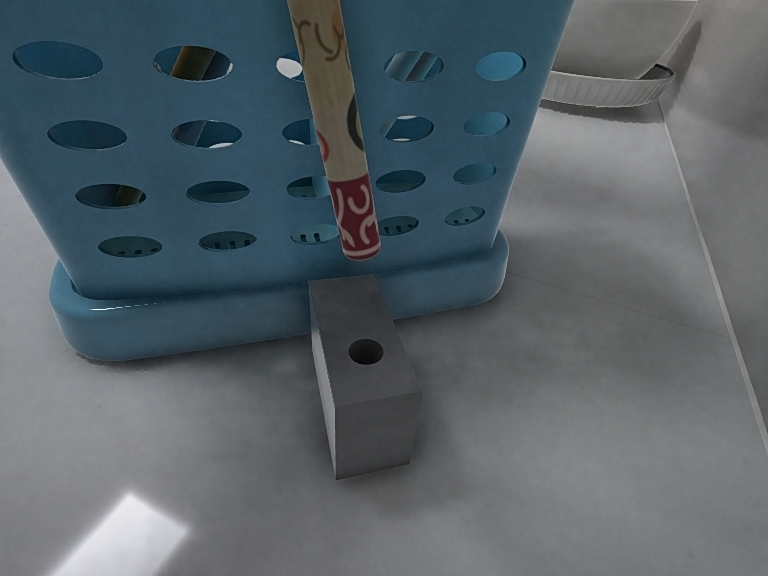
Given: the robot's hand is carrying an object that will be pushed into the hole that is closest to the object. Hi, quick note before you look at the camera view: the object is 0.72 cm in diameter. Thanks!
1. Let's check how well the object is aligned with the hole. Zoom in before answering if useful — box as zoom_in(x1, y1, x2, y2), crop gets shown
zoom_in(80, 40, 500, 460)
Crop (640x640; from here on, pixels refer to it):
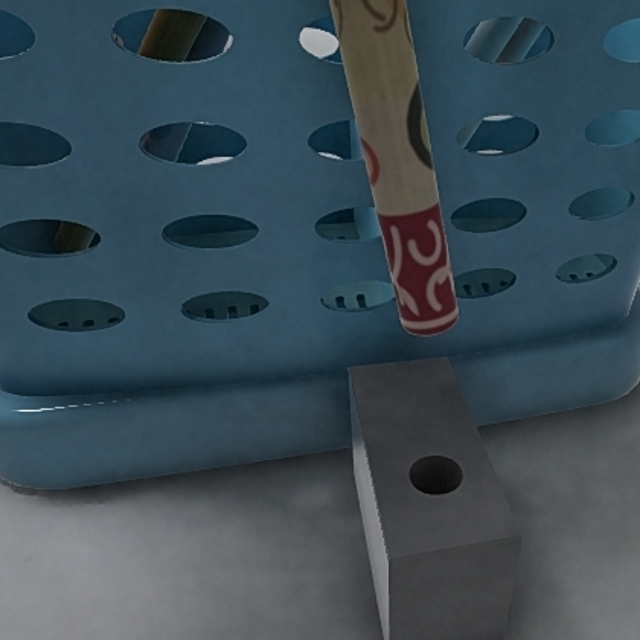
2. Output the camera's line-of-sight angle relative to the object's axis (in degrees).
63 degrees
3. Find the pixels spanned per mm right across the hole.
6.4
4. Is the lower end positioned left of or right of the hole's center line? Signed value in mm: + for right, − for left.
-2
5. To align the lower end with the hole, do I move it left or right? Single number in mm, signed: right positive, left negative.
2
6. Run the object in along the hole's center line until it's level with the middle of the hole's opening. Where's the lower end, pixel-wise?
[425, 487]
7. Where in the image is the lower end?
[431, 325]
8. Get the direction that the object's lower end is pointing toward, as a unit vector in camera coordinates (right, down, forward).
[0.15, 0.84, 0.53]
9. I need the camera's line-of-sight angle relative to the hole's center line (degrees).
44 degrees
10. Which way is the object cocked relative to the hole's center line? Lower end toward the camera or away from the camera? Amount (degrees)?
Toward, 6 degrees
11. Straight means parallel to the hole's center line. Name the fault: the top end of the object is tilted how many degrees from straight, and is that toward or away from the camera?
6 degrees away from the camera
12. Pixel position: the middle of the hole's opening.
[435, 474]
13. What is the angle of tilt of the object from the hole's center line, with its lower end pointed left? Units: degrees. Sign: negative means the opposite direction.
-12
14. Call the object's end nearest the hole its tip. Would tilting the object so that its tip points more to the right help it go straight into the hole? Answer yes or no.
no
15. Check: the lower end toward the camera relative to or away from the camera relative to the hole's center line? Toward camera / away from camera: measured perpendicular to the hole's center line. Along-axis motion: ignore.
Toward
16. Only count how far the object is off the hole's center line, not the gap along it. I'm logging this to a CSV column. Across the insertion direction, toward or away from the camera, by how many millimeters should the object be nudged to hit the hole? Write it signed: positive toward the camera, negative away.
-3
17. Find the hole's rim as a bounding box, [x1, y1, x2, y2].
[409, 455, 462, 494]
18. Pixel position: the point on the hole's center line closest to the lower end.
[444, 314]
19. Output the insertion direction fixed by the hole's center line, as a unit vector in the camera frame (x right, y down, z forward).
[-0.06, 0.79, 0.61]
